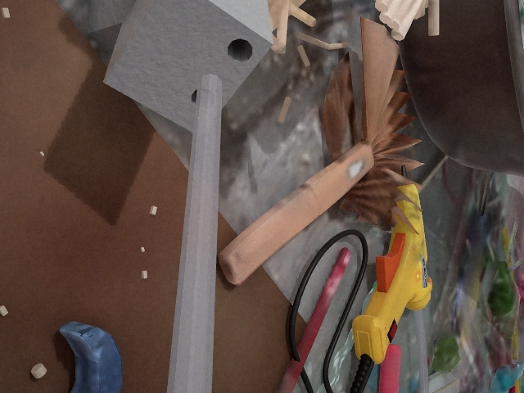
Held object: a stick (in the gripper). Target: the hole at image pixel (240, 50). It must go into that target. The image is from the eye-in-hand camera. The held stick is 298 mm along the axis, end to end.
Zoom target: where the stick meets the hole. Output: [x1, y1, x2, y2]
[130, 0, 290, 160]
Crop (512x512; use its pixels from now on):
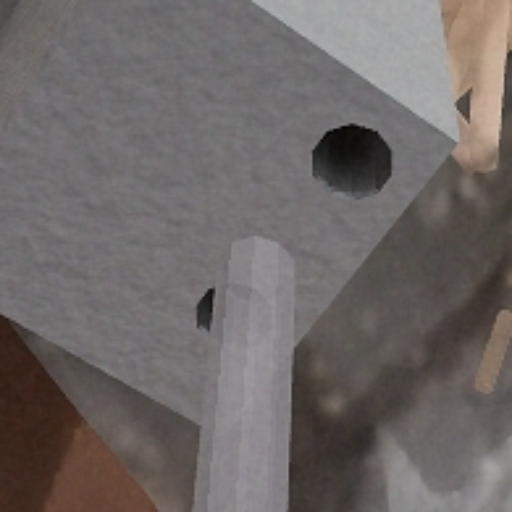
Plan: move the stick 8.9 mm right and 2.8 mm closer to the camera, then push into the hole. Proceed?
Yes. It's already straight, so go ahead.
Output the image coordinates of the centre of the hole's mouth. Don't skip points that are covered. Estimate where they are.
(352, 163)
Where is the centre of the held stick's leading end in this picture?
(256, 269)
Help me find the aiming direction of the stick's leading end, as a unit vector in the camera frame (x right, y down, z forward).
[-0.04, -0.65, 0.76]
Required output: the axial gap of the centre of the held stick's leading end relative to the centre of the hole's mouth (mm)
15.6
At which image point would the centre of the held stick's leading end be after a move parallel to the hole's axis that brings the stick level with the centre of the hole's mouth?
(259, 189)
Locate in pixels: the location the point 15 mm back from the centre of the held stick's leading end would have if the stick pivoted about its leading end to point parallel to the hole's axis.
(253, 359)
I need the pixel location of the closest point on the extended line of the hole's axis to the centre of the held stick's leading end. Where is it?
(356, 242)
